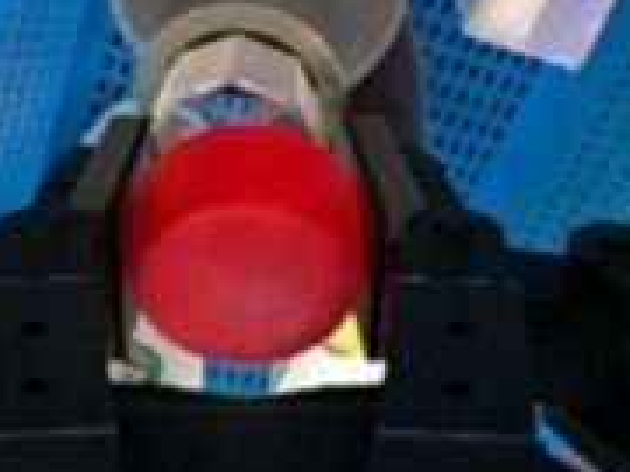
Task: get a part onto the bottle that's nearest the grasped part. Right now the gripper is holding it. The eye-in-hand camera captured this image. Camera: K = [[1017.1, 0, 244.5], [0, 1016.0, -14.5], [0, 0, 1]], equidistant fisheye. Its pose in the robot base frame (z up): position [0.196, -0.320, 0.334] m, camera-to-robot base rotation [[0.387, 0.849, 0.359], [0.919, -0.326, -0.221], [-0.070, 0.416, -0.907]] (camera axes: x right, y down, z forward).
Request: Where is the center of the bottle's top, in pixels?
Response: (231, 150)

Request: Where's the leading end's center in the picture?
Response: (246, 215)

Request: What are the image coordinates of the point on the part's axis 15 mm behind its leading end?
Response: (246, 288)

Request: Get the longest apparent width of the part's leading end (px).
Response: 223 px

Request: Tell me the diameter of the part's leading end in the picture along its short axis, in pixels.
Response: 174 px

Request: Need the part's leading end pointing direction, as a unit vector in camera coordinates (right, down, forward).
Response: [0.00, -0.43, 0.90]

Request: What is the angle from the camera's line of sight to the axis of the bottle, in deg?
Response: 34.2°

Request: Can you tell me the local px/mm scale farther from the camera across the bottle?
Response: 5.7

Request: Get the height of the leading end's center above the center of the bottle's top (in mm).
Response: 11 mm

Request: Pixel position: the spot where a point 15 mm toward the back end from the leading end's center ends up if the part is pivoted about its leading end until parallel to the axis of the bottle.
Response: (238, 287)

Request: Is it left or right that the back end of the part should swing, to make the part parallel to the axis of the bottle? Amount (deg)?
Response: left, 4.0°

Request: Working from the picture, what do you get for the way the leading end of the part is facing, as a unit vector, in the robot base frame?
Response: [-0.04, -0.06, -1.00]

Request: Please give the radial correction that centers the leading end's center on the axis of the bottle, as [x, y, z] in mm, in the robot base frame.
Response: [-4.2, -1.5, 0.0]

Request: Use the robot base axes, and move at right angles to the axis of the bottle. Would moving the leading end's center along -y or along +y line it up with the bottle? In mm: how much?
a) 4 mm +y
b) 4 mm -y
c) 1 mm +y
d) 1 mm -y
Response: d

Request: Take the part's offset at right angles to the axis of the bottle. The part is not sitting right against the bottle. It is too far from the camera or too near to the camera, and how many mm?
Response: Too far from the camera, by 3 mm.

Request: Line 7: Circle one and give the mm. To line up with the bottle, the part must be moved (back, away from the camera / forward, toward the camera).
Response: Forward, toward the camera, 3 mm
